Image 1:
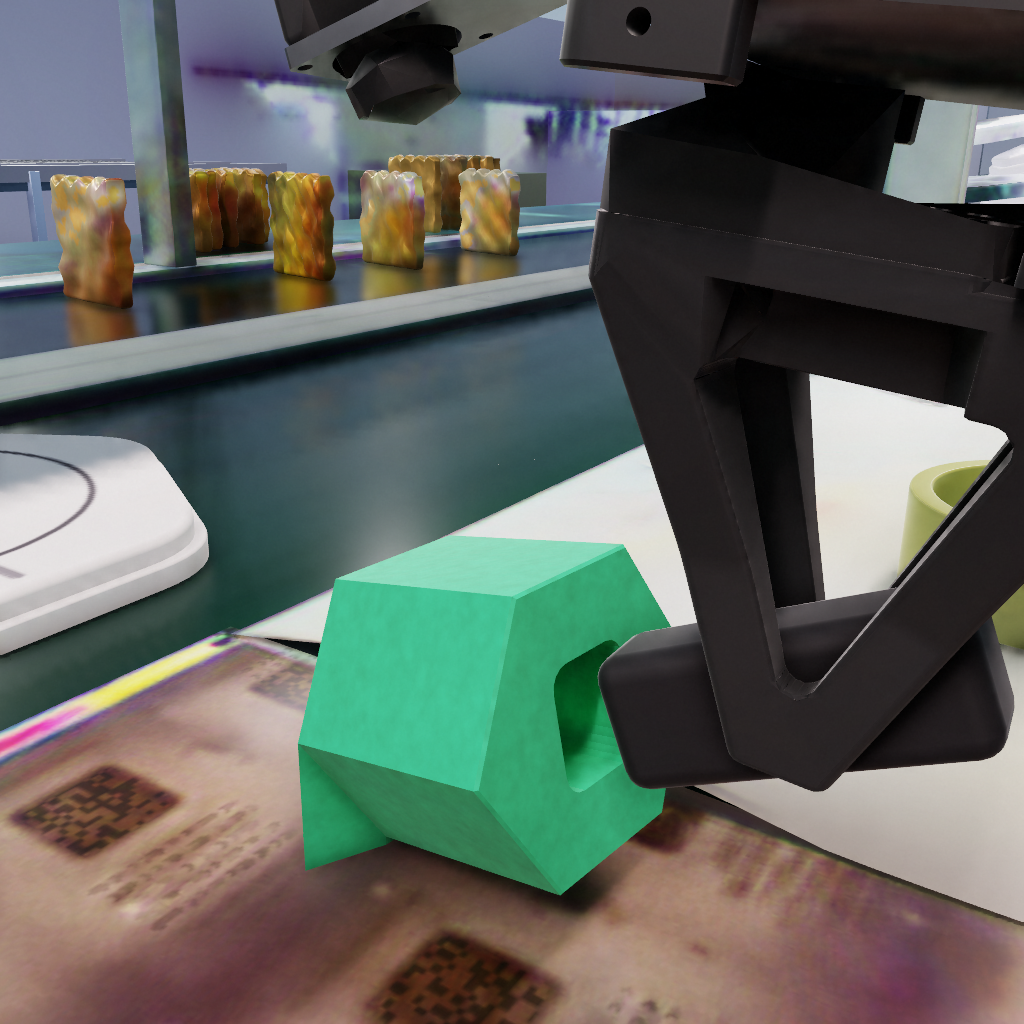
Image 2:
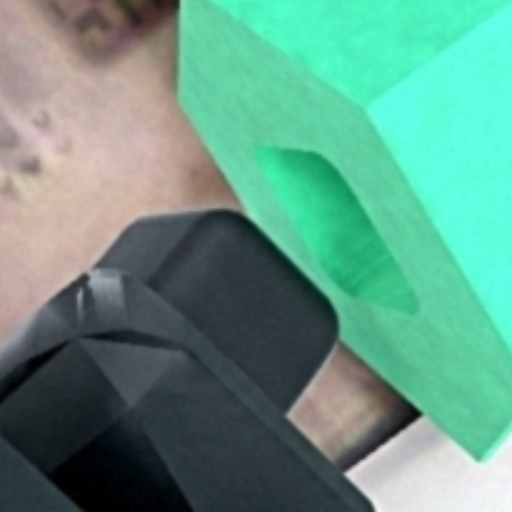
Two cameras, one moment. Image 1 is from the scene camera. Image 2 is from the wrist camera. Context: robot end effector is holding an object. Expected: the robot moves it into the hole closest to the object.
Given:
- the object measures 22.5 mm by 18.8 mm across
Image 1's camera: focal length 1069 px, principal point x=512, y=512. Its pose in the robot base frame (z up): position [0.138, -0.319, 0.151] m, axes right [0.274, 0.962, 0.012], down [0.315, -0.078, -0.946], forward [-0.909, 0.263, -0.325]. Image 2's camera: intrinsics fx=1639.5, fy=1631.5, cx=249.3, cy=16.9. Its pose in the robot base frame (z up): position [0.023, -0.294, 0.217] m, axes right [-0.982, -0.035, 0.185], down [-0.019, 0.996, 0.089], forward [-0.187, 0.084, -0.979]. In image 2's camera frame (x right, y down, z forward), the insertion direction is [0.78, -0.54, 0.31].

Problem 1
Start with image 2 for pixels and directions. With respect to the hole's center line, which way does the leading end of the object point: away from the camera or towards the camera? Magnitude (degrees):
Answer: away, 7°

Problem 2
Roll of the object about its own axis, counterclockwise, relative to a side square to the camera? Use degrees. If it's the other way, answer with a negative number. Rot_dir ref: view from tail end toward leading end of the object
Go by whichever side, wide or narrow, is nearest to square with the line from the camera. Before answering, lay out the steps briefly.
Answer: Across its leading end, its midline runs from x=190, y=200 to x=304, y=316
Square to the camera, that would run from x=179, y=205 to x=316, y=312
So it's rolled about 21° clockwise
Answer: -21

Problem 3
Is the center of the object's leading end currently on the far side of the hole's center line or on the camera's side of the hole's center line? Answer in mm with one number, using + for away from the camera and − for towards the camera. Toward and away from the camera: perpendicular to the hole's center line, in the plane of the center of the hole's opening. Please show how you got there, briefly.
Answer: Image 2: leading end at x=248, y=258, hole at x=333, y=227
Image 1: leading end at x=627, y=711, hole at x=595, y=714
Let g be the gap along the axis, d the offset away from image 2's camera, and s the offset downward in image 2
s ≈ -2.6 mm
In image 2 it looks 8.5 mm out along the axis: 0.96 g + 0.28 d = 8.5
In image 1 it looks -1.6 mm across the axis (down is positive): 0.69 d - 0.72 s = -1.6
Solving: g = 10.3 mm, d = -5.0 mm
Answer: -5.0

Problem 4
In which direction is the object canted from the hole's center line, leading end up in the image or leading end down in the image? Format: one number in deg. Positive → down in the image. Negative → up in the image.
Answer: -15

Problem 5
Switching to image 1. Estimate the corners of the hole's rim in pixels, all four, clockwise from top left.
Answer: x=550, y=672, x=619, y=633, x=636, y=753, x=570, y=800

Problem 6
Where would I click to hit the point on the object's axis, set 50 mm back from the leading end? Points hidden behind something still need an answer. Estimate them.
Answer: x=940, y=669

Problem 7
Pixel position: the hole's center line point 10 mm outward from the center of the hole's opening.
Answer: x=642, y=723

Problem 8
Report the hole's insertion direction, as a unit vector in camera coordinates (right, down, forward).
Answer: [-0.74, -0.02, 0.67]

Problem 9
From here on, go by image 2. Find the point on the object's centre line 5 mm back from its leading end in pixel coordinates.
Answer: x=217, y=297

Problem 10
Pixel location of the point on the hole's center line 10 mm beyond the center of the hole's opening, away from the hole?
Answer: x=256, y=284

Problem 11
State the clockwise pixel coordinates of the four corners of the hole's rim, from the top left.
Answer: x=244, y=143, x=329, y=153, x=432, y=321, x=336, y=291

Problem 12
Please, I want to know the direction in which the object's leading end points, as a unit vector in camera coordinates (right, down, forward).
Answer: [0.58, -0.69, 0.44]

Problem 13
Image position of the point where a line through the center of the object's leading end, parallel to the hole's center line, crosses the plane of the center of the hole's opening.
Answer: x=329, y=198

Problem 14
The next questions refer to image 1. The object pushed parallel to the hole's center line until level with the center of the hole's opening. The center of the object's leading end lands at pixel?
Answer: x=578, y=702
